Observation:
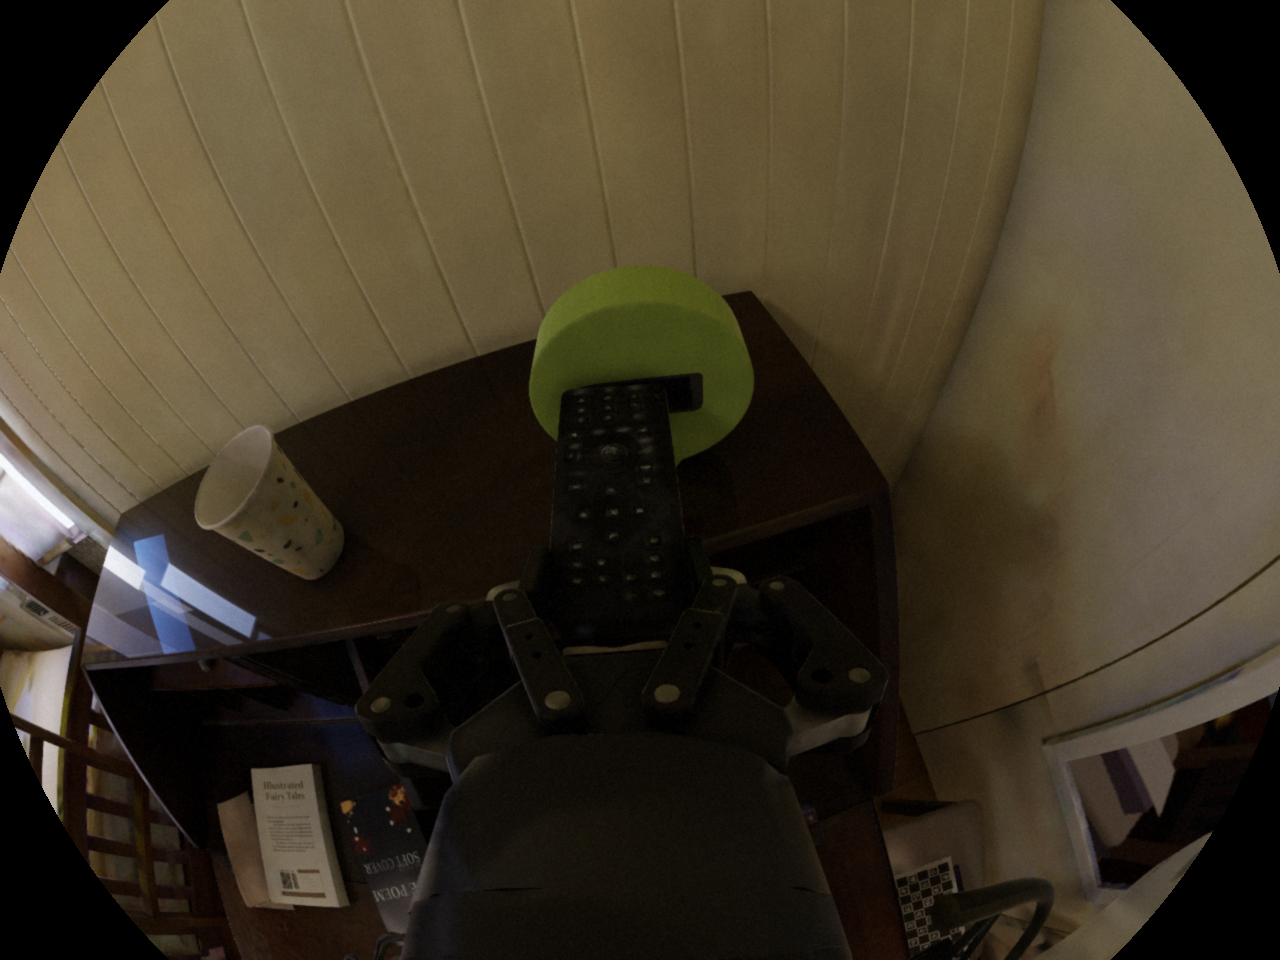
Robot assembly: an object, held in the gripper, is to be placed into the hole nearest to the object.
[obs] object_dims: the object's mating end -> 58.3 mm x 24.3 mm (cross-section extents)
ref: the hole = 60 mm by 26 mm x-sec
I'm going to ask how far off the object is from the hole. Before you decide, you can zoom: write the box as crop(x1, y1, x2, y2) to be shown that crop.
crop(430, 280, 890, 740)
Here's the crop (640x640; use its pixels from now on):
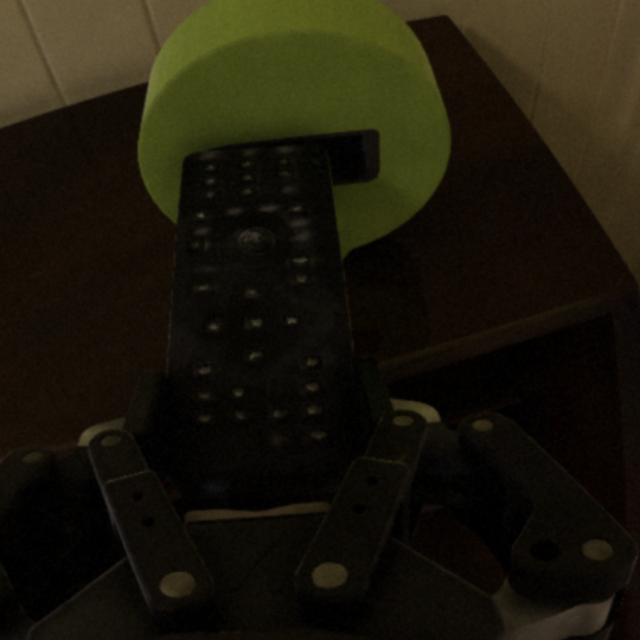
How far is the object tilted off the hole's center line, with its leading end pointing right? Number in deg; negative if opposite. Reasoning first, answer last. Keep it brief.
Leading end at (256, 166)
50 mm back along its center line: (258, 261)
If it were straight, that would be at (258, 262)
The difference has a component of 0.9 px right
At about 2.76 px/mm, that's 0.9 / 2.76 = 0.3 mm
Its back end leans asin(0.3 / 50) = 0° that way
So: 0
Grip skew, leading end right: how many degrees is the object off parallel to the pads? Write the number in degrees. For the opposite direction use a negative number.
1
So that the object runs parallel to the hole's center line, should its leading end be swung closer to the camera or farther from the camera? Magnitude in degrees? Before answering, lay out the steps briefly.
If it were straight, the object would be seen about 44° from end-on
It's seen about 43° from end-on
Its back end leans 44 - 43 = 1° closer to the camera, so its leading end points farther from the camera
So: 1 degree closer
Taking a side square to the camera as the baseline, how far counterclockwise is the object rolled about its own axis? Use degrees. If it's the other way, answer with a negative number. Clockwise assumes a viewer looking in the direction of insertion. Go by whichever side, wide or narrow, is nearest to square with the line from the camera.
3
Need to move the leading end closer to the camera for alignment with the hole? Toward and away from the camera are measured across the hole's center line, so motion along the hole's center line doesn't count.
no
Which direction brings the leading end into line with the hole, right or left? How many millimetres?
16.4 mm right
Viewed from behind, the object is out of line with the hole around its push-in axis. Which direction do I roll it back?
Counterclockwise
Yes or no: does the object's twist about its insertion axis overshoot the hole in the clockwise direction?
Yes
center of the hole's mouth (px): (295, 164)
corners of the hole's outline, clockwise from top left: (219, 150), (365, 134), (367, 178), (231, 192)
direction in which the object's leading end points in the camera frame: [-0.05, -0.80, 0.60]
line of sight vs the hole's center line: 44 degrees
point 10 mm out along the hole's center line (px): (297, 181)
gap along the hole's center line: 4.1 mm
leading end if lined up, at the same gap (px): (296, 171)
